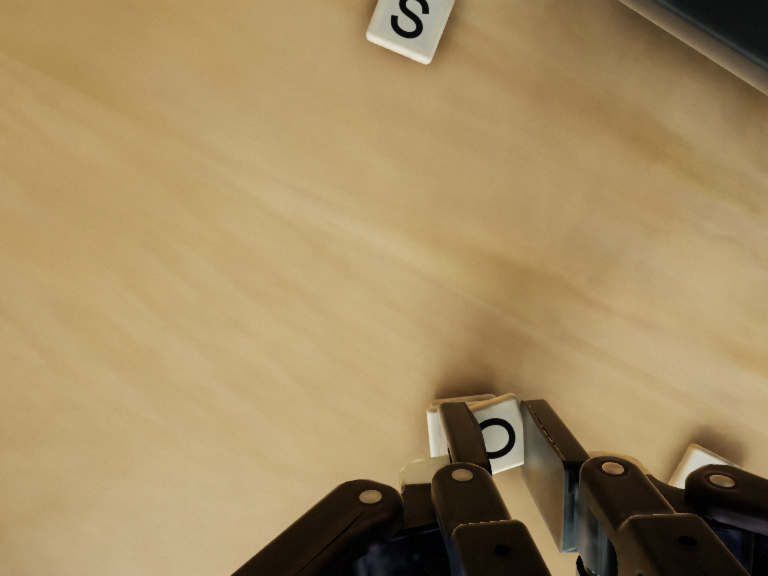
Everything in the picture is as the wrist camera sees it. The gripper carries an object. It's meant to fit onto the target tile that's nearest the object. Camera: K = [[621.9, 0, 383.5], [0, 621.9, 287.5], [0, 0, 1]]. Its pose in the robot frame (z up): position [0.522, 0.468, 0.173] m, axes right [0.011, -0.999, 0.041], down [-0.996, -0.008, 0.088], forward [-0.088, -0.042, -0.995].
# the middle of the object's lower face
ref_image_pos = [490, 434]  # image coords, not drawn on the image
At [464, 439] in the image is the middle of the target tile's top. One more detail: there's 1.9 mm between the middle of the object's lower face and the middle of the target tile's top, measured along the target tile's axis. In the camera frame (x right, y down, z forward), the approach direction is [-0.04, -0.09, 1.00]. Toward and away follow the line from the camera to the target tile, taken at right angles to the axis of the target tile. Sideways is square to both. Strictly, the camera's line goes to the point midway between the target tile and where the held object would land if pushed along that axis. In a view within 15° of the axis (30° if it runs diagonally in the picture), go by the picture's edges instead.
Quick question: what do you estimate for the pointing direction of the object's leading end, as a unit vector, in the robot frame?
[-0.02, -0.01, -1.00]
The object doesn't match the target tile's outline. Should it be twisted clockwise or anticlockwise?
clockwise
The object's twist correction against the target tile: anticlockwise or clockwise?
The twist correction is clockwise.
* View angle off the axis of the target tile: 21°
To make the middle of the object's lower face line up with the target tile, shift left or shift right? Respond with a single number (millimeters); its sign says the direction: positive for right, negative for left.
-6.8
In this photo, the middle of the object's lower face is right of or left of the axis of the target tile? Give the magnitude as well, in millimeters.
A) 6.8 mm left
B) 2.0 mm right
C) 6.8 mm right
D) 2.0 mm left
C
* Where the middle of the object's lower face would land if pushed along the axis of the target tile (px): [489, 431]
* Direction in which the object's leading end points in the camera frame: [-0.03, -0.06, 1.00]
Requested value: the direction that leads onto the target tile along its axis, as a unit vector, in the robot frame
[0.00, 0.00, -1.00]
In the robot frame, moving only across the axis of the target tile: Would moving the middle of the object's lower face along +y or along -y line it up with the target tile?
+y
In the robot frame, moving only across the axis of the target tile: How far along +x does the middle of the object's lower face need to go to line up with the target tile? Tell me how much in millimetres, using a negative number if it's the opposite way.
-2.2
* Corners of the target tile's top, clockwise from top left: [427, 409], [496, 402], [501, 469], [433, 476]
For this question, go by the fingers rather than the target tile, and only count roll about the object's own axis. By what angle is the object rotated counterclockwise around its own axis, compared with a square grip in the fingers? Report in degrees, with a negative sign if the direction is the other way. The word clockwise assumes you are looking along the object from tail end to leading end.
16
